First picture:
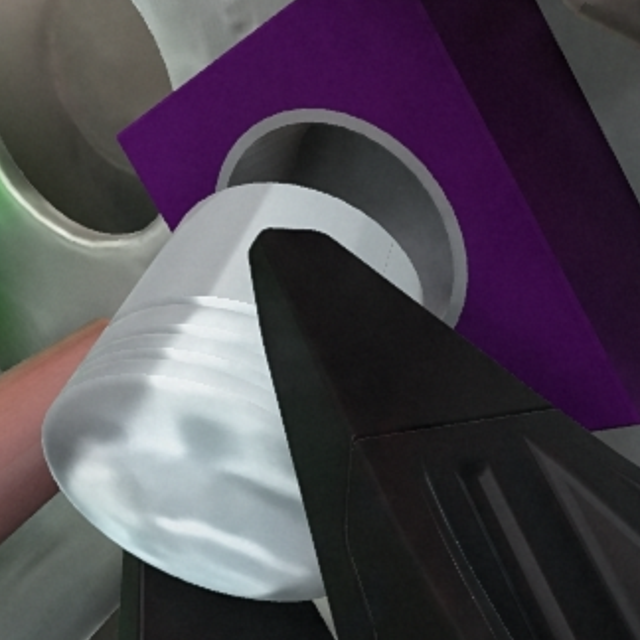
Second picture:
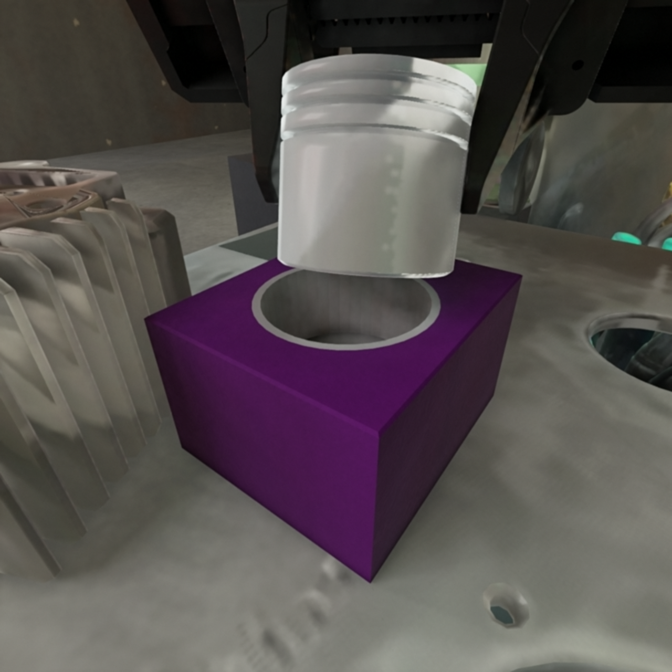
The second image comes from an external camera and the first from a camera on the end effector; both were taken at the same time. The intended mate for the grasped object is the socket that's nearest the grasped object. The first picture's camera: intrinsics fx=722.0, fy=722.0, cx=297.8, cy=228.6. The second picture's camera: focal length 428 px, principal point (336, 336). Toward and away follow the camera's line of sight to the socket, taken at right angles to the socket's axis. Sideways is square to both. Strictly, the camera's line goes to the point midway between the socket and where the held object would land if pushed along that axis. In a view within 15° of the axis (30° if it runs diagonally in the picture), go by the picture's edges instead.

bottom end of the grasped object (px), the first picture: (293, 292)
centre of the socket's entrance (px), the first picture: (328, 249)
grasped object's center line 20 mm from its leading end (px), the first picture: (256, 378)
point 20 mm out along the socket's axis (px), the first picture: (264, 301)
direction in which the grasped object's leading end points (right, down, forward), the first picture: [0.27, -0.57, 0.77]
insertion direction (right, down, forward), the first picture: [0.53, -0.38, 0.76]
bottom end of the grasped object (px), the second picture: (364, 266)
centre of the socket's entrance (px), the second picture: (345, 297)
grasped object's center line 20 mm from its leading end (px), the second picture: (370, 185)
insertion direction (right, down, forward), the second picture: [0.01, 0.84, 0.54]
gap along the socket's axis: 0.009 m
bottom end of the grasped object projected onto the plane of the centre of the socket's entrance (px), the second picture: (363, 297)
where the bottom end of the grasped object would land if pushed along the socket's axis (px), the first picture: (320, 269)
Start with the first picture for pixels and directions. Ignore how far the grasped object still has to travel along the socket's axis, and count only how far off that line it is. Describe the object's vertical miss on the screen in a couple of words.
Too far down
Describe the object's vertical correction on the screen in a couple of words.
Move it up
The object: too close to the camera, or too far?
Too far
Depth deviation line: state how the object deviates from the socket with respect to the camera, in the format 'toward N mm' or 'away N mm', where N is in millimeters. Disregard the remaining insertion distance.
away 4 mm
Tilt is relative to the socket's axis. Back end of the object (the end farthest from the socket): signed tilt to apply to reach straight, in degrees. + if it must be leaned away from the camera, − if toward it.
3°
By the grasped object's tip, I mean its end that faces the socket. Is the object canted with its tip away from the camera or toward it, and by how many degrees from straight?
Tip away from the camera, 3°
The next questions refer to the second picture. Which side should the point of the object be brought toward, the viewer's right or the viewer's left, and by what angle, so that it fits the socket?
The viewer's right, 3°
